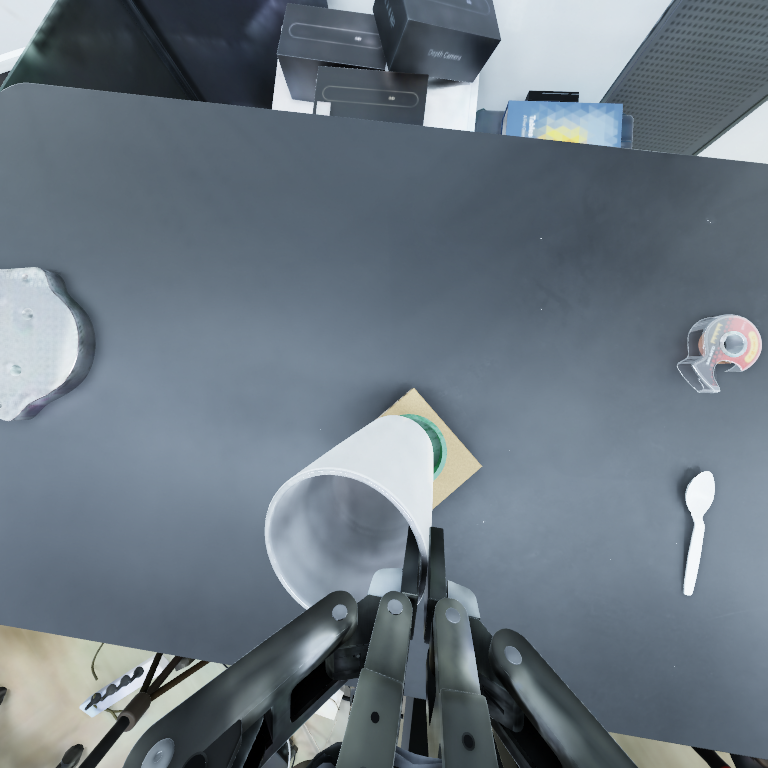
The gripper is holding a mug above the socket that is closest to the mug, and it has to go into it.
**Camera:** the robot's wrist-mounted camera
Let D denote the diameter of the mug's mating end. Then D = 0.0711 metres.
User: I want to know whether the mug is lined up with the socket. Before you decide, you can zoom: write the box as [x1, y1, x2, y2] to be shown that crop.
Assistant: [300, 320, 520, 540]
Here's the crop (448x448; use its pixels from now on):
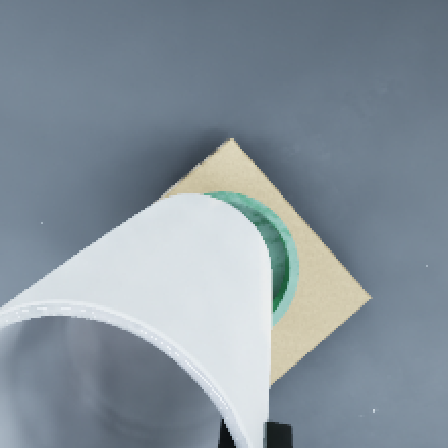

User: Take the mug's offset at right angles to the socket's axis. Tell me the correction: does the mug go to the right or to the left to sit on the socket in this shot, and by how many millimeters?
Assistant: To the right, 16 millimeters

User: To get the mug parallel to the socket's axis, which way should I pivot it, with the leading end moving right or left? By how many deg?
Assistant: left, 13.0°
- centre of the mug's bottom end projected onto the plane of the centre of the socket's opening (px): (193, 249)

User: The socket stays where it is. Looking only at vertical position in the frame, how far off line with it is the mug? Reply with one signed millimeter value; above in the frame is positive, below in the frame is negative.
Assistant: +10 mm

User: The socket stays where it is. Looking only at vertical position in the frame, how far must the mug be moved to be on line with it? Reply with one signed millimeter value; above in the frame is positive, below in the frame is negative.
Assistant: -10 mm
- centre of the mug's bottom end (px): (194, 266)
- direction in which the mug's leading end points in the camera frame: [0.25, -0.14, 0.96]
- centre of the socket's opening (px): (222, 267)

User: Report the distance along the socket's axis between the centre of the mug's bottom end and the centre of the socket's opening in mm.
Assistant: Can't tell exactly when looking along the axis: probably 34 to 65 mm. A side view would settle it.

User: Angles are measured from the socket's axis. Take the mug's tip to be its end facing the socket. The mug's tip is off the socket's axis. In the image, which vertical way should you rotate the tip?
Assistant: Down

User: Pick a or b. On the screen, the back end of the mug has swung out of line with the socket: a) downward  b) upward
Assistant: a
